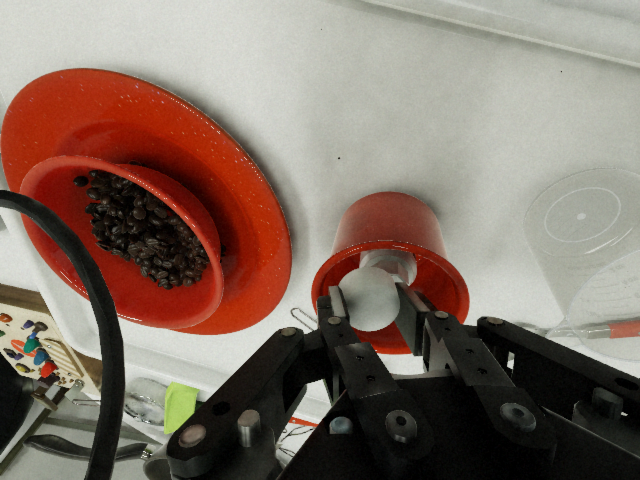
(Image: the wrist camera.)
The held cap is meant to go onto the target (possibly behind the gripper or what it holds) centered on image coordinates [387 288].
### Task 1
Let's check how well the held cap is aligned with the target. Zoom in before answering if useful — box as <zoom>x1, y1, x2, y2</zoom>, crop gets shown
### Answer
<zoom>310, 200, 450, 340</zoom>
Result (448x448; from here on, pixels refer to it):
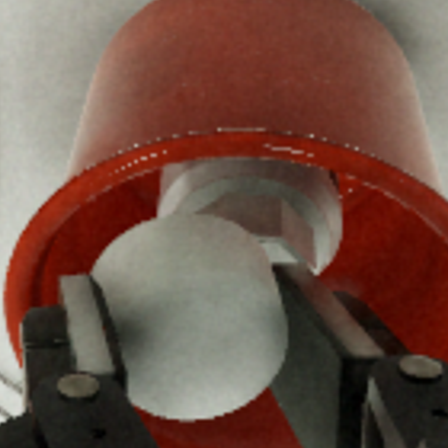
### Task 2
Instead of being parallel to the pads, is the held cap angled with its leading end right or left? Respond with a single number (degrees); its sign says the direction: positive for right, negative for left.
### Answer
0
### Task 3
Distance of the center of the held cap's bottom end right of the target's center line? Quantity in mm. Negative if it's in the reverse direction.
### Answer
-12
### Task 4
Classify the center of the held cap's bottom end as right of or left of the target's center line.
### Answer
Left
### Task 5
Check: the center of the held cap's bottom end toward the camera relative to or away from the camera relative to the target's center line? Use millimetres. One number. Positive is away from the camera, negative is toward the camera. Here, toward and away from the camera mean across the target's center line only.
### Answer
-15
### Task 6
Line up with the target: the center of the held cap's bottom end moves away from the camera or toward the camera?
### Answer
Away
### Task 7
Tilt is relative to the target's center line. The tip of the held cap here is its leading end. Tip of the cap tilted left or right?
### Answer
Left
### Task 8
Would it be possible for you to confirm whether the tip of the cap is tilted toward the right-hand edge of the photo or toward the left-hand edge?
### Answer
It is tilted toward the left-hand edge.
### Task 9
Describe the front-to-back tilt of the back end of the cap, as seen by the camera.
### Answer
Leaning toward the camera
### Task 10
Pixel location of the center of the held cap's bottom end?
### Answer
(179, 293)
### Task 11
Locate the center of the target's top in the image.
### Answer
(248, 284)
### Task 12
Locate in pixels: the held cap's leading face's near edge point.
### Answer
(179, 213)
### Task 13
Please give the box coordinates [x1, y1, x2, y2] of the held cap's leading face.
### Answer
[85, 213, 272, 365]
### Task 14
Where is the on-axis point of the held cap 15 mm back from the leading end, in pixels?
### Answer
(197, 351)
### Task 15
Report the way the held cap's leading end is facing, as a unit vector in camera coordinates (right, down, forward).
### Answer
[-0.06, -0.46, 0.88]
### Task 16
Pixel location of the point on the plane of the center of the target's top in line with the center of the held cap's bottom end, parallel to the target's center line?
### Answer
(186, 219)
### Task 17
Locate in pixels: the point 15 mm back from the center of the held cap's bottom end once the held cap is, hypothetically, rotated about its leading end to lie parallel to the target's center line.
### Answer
(173, 358)
